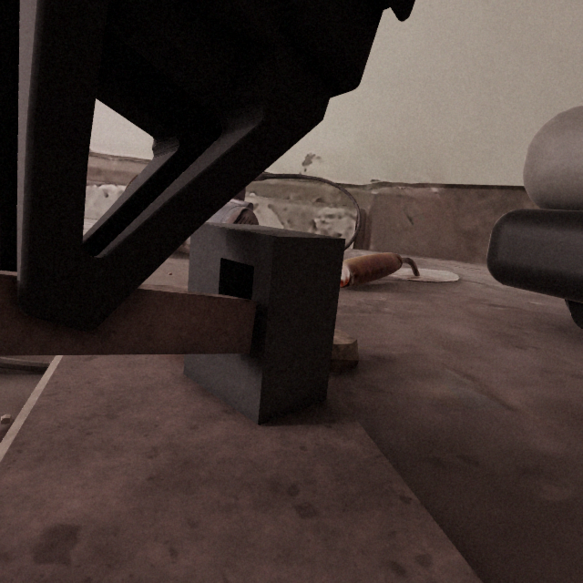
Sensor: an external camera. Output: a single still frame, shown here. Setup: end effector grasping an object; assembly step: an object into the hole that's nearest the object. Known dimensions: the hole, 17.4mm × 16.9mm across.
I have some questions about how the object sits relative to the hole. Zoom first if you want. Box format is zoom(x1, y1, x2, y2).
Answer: zoom(80, 190, 310, 420)
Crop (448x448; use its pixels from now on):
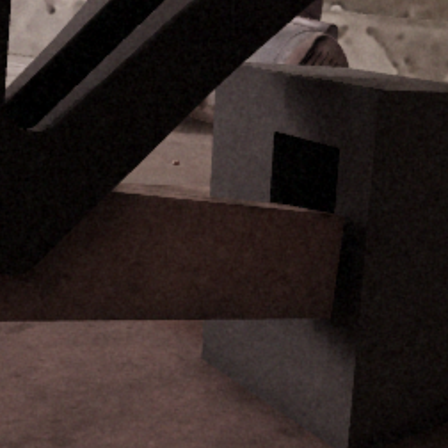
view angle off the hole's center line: 53.9 deg
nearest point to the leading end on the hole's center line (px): (290, 192)

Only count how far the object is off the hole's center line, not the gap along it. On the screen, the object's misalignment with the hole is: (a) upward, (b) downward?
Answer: (b) downward

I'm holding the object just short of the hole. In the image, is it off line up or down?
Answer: down
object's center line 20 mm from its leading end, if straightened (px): (192, 276)
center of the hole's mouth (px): (301, 191)

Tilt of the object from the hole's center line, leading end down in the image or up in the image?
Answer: down

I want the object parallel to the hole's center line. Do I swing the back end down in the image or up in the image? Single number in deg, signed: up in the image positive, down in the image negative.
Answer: -9.1
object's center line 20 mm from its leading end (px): (193, 253)
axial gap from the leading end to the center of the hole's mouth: 2 mm

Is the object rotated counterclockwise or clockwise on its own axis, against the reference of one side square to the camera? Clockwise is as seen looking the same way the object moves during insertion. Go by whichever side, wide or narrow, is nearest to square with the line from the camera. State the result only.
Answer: clockwise
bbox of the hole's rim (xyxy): [267, 130, 339, 256]
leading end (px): (308, 259)

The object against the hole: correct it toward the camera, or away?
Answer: away
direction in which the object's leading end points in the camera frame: [0.71, 0.10, 0.70]
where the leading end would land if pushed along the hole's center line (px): (319, 257)

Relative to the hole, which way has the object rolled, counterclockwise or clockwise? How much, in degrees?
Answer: counterclockwise, 5.9 deg
